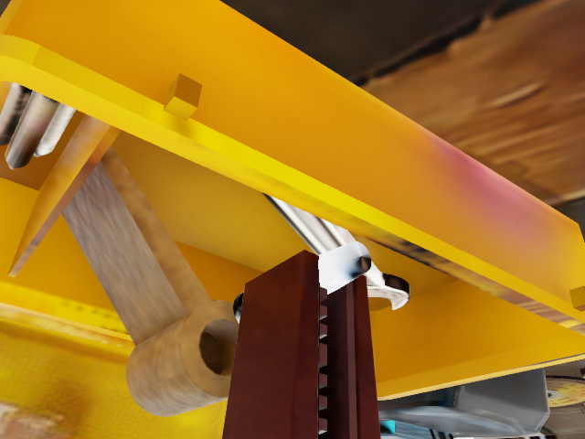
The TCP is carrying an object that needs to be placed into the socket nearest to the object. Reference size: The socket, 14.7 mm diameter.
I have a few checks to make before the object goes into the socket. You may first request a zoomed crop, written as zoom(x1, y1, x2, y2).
zoom(170, 249, 360, 439)
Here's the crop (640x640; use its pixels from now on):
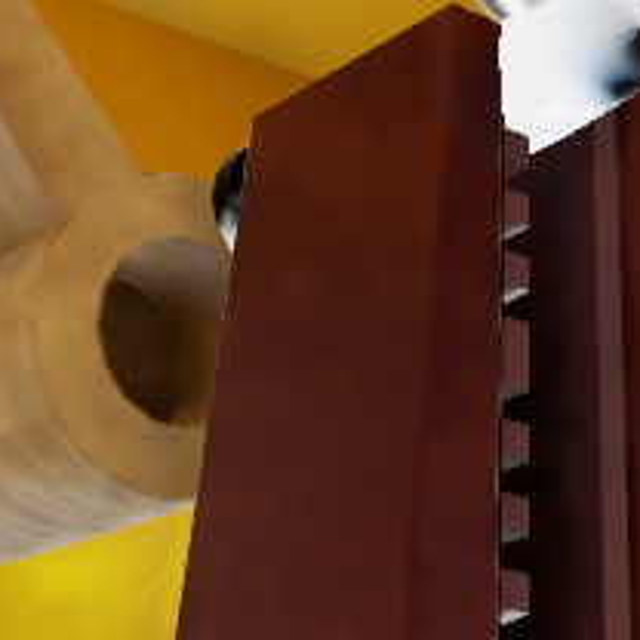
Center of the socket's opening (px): (184, 329)
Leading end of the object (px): (266, 207)
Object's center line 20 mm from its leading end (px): (440, 123)
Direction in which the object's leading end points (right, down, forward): [-0.63, 0.39, 0.67]
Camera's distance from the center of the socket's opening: 14.4 cm
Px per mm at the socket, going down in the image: 13.2
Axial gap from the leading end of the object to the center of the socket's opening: 12 mm
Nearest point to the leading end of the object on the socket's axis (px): (265, 293)
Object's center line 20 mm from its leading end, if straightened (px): (426, 125)
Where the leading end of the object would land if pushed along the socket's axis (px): (187, 248)
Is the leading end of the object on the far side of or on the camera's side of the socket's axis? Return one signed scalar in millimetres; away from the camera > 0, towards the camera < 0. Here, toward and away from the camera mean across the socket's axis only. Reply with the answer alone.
+3
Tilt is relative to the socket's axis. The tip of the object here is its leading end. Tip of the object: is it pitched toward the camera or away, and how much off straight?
Toward, 4°
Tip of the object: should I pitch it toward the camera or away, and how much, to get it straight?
Away, 4°
